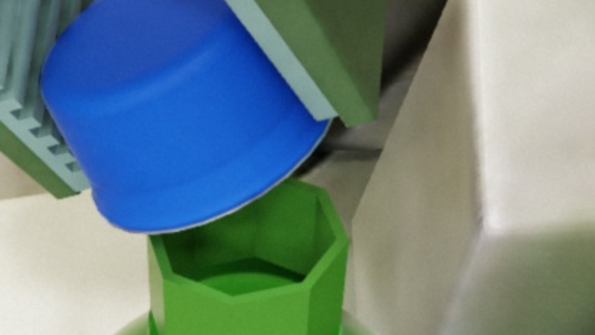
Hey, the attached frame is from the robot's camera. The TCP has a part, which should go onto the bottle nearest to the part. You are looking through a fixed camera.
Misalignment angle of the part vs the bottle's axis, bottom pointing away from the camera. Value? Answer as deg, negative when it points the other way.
-6
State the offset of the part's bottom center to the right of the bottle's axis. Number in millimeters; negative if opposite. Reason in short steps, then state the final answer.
Bottom at (211,143), bottle at (245,233)
Gap along the axis ≈ 12.0 mm
Pushed straight on, it lands at (212,217)
Its miss has a component of 33.9 px to the left
Scale that way ≈ 7.99 px/mm
Offset = 33.9 / 7.99 = 4.2 mm
So: -4.2
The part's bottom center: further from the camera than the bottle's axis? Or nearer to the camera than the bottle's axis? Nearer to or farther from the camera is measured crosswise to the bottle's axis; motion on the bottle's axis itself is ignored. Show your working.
Bottom at (211,143), bottle at (245,233)
Gap along the axis ≈ 12.0 mm
Pushed straight on, it lands at (212,217)
Its miss has a component of 16.5 px further from the camera
Scale that way ≈ 5.41 px/mm
Offset = 16.5 / 5.41 = 3.0 mm
So: Further
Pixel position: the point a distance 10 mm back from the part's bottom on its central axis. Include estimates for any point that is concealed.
(178,78)
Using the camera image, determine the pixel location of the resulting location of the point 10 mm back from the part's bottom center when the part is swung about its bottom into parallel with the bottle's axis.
(211,75)
